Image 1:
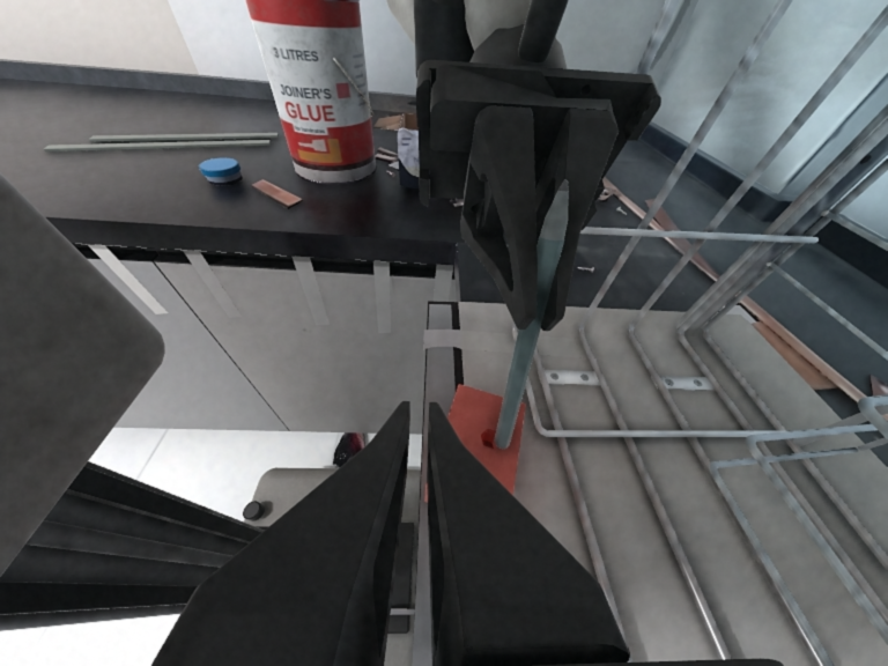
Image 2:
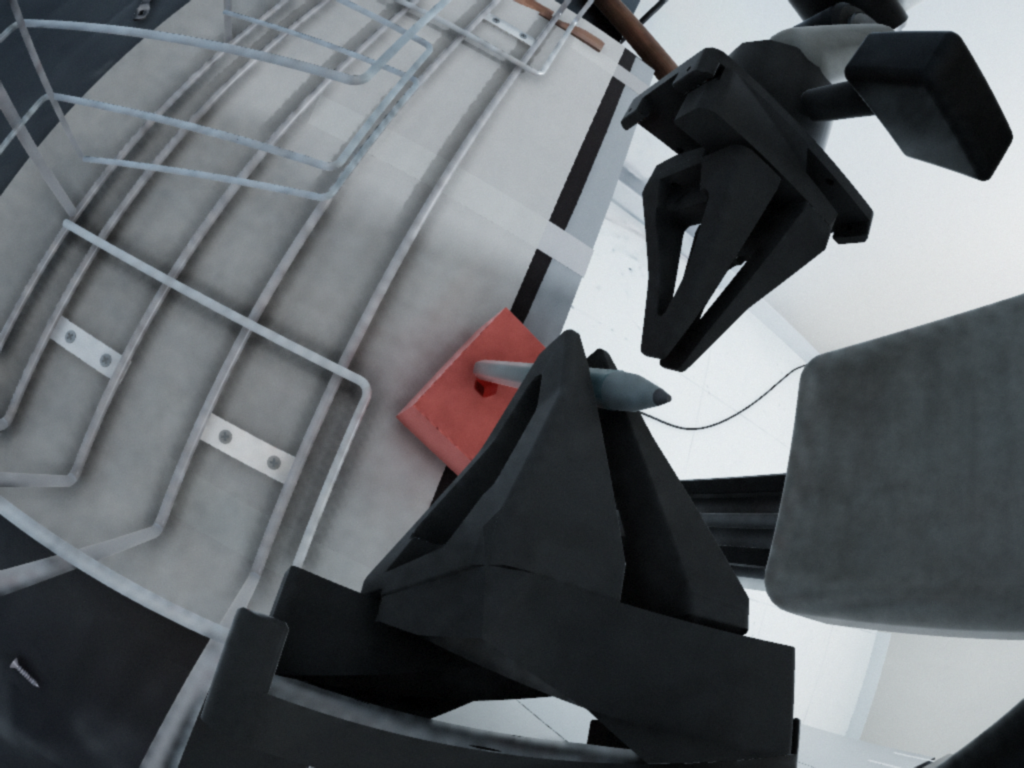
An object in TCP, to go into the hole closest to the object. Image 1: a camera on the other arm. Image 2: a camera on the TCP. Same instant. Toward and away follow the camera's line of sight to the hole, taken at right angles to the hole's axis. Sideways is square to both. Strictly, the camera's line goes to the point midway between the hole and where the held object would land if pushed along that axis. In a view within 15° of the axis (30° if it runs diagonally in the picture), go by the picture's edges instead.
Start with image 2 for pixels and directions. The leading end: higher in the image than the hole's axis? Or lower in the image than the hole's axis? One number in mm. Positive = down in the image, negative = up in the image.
-7
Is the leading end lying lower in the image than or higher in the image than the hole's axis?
higher
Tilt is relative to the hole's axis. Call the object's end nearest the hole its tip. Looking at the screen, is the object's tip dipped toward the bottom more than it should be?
No
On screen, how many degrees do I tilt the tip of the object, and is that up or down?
10°, down
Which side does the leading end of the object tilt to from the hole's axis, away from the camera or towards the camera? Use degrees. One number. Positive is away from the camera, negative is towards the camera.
13
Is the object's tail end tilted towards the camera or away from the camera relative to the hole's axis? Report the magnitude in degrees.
13° towards
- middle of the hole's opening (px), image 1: x=490, y=438
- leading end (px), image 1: x=501, y=442
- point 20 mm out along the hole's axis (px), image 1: x=497, y=423
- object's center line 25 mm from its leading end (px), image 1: x=509, y=412
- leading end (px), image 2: x=482, y=369
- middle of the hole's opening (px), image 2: x=486, y=384
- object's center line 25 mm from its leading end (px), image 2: x=498, y=372
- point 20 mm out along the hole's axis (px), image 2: x=504, y=375
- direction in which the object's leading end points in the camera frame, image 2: [-0.31, -0.07, 0.95]
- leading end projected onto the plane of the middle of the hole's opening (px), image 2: x=479, y=371
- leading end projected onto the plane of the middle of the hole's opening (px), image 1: x=500, y=445
